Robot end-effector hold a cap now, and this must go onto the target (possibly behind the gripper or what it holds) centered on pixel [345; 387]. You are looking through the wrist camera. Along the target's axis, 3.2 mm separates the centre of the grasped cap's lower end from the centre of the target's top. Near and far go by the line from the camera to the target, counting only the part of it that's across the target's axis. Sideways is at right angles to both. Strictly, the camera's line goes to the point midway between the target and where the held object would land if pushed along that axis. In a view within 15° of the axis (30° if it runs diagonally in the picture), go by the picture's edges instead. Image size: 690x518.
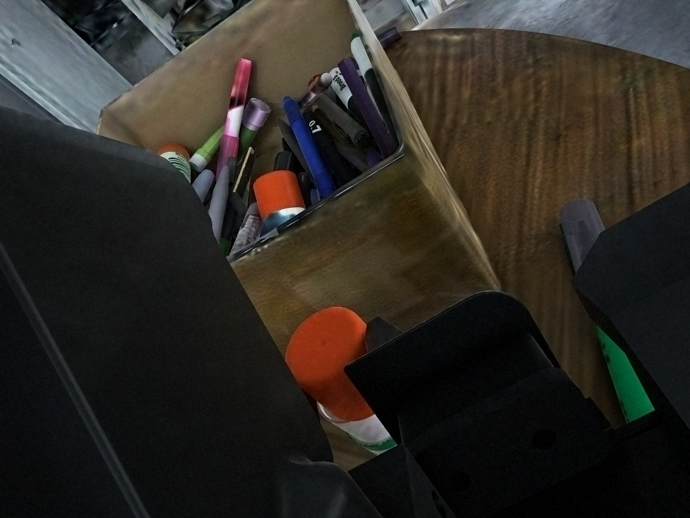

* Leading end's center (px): (360, 381)
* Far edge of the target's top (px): (323, 371)
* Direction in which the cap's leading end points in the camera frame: [0.49, 0.59, 0.64]
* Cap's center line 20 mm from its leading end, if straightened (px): (325, 354)
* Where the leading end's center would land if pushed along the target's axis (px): (365, 384)
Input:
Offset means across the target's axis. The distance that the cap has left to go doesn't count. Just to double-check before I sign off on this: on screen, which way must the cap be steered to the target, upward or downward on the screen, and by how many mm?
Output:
Downward, 4.3 mm
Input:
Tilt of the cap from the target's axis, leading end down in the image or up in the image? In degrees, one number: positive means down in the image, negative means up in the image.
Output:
4
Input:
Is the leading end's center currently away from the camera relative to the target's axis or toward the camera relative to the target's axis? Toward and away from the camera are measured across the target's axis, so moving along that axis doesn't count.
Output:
Toward
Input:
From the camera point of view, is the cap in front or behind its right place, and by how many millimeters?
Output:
In front, 5.8 mm
